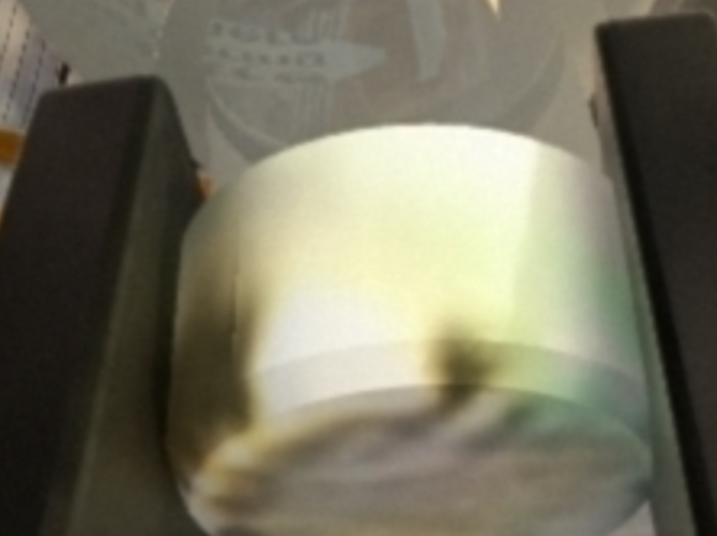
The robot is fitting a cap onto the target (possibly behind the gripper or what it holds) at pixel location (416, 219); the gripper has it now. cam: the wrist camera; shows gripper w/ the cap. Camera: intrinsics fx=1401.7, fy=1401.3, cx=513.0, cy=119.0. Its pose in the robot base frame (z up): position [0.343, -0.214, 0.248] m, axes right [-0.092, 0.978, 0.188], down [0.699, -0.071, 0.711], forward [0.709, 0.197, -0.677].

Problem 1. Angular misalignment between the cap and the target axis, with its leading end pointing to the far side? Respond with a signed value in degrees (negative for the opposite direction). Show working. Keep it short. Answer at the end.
Leading end at (416, 270)
10 mm back along its center line: (422, 426)
If it were straight, that would be at (442, 416)
The difference has a component of 7.1 px to the far side
At about 9.88 px/mm, that's 7.1 / 9.88 = 0.7 mm
Its rear end leans asin(0.7 / 10) = 4° that way, so its leading end points to the near side
Answer: -4
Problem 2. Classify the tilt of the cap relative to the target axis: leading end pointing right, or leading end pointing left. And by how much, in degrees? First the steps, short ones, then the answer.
Leading end at (416, 270)
10 mm back along its center line: (422, 426)
If it were straight, that would be at (442, 416)
The difference has a component of 21.8 px left
At about 18.65 px/mm, that's 21.8 / 18.65 = 1.2 mm
Its rear end leans asin(1.2 / 10) = 7° that way, so its leading end points right
Answer: 7° right
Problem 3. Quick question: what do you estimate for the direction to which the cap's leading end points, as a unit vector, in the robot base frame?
[-0.09, 0.10, -0.99]
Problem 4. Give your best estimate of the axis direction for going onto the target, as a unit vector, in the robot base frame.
[0.00, 0.00, -1.00]
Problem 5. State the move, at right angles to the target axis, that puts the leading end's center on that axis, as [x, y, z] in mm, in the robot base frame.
[-0.1, 0.5, 0.0]
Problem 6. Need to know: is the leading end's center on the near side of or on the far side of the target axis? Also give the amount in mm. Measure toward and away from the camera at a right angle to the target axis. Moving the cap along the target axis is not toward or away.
0.1 mm to the far side
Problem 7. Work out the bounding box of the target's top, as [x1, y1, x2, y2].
[212, 74, 610, 338]
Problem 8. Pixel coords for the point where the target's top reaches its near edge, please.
(390, 78)
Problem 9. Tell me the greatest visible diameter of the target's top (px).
402
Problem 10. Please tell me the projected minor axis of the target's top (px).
256
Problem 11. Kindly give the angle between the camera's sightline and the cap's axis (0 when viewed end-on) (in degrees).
57
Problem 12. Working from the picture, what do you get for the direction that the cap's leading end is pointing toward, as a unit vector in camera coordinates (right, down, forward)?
[-0.08, -0.77, 0.63]
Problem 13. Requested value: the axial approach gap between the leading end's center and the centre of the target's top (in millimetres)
3.8
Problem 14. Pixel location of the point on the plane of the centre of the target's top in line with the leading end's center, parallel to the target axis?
(407, 221)
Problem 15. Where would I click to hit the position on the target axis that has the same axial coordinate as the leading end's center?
(425, 268)
